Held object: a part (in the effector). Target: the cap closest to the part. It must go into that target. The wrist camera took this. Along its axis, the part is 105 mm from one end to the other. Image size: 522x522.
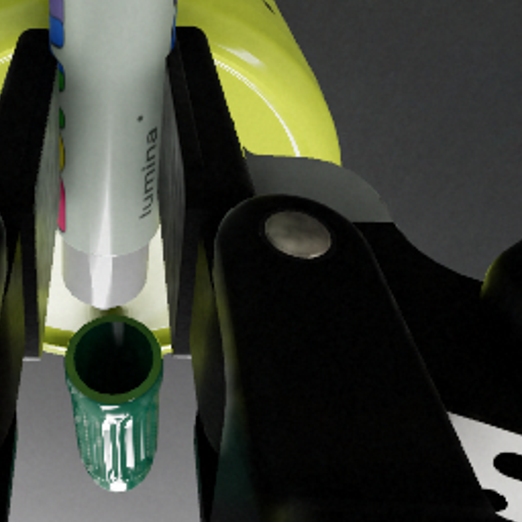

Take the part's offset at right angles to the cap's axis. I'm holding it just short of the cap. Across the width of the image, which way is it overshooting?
To the left.
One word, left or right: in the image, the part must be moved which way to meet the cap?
right
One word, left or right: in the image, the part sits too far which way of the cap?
left
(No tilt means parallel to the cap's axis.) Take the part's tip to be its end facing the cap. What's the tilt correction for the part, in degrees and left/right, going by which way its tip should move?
3.5° right
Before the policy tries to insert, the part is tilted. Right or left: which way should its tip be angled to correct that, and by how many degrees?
Right, 3.5 degrees
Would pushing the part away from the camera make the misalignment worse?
No
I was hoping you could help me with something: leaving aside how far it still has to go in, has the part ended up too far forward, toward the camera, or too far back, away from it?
forward
